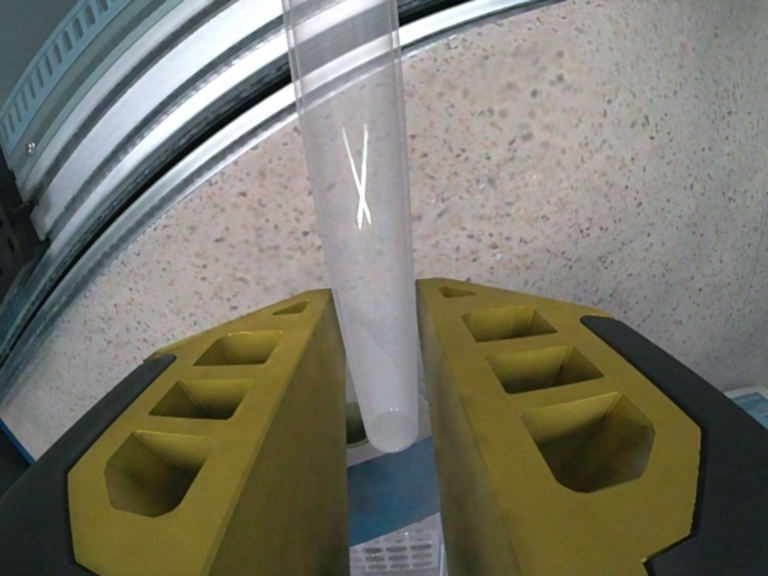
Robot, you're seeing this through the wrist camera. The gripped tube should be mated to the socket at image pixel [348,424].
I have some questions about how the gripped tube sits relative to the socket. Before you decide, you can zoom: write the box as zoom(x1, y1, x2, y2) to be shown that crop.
zoom(200, 180, 530, 510)
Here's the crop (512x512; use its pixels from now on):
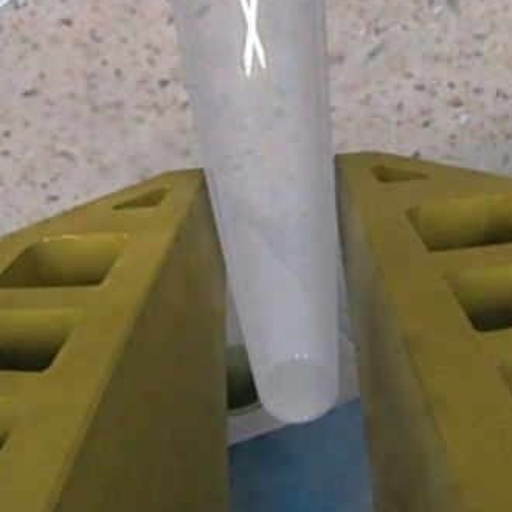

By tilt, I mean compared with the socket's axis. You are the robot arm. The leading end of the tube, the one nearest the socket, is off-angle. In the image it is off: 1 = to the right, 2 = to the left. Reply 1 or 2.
1

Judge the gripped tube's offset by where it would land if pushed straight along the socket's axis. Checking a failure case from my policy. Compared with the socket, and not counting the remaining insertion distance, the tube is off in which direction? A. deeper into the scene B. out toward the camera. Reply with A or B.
B

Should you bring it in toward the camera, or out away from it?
Out away from it

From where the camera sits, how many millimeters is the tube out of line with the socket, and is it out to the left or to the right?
12 mm, to the right

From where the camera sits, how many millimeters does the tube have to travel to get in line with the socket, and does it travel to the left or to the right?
12 mm, to the left

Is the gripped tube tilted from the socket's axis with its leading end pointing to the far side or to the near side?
far side

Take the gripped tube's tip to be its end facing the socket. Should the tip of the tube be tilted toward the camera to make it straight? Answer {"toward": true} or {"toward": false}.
{"toward": true}
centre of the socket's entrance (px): [230, 378]
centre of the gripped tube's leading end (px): [298, 388]
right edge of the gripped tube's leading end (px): [337, 380]
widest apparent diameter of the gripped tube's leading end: 80 px
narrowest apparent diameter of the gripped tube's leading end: 68 px
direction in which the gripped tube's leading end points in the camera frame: [0.08, 0.79, 0.61]
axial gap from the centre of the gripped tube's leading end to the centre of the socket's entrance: 5 mm
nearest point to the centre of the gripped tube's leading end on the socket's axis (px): [226, 360]
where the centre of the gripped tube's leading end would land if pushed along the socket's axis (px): [300, 406]
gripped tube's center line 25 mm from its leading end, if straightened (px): [285, 275]
